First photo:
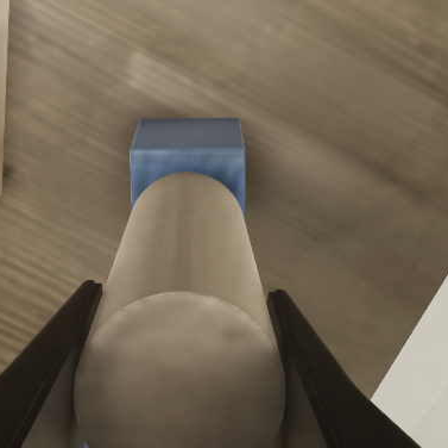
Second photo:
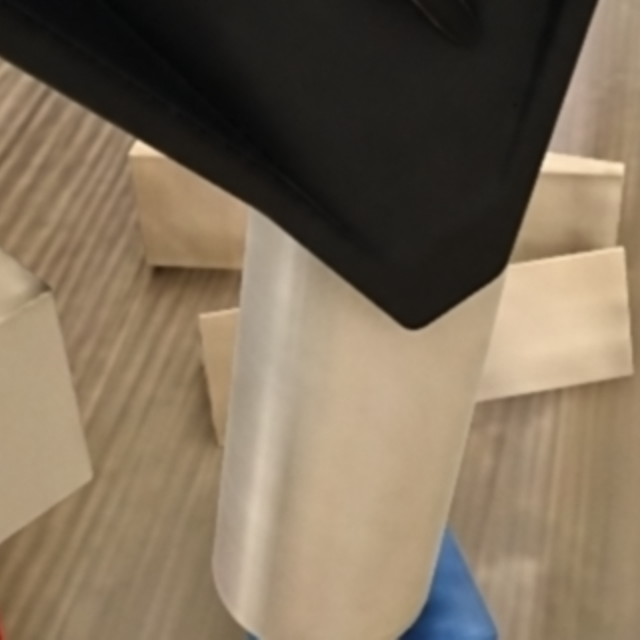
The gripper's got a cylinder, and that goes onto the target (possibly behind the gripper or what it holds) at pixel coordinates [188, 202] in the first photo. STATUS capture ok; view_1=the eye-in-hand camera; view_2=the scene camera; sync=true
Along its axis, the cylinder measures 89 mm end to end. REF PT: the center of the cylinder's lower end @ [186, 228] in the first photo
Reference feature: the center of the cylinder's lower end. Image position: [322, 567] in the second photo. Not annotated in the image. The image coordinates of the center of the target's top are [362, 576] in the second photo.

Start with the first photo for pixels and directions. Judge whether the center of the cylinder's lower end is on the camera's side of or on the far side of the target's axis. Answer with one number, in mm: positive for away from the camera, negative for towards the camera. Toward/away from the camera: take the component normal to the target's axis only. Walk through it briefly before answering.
The first photo: leading end at [186, 228], target at [188, 202]
The second photo: leading end at [322, 567], target at [362, 576]
Let g be the gap along the axis, d the offset away from the first photo's camera, and s the offset to the right in the first photo
s ≈ 0.1 mm
In the first photo it looks 6.6 mm out along the axis: 0.37 g + 0.93 d = 6.6
In the second photo it looks 1.5 mm out along the axis: 0.6 g - 0.17 d - 0.78 s = 1.5
Solving: g = 4.2 mm, d = 5.4 mm
Answer: 5.4

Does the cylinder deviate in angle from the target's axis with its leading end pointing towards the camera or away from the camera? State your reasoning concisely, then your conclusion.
Leading end at [186, 228]
50 mm back along its center line: [184, 297]
If it were straight, that would be at [180, 336]
The difference has a component of 37.3 px towards the camera
At about 4.8 px/mm, that's 37.3 / 4.8 = 7.8 mm
Its rear end leans asin(7.8 / 50) = 9° that way, so its leading end points away from the camera
Answer: Away

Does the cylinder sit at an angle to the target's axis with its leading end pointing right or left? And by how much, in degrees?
0 degrees
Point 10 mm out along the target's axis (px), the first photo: [187, 217]
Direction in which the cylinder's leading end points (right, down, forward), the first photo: [-0.04, -0.09, 0.99]
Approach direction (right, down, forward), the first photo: [-0.02, -0.25, 0.97]
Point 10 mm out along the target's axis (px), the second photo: [360, 530]
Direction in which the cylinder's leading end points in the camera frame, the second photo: [-0.15, 0.78, 0.61]
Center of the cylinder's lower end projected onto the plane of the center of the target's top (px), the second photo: [323, 586]
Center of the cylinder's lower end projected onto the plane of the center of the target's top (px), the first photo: [187, 222]
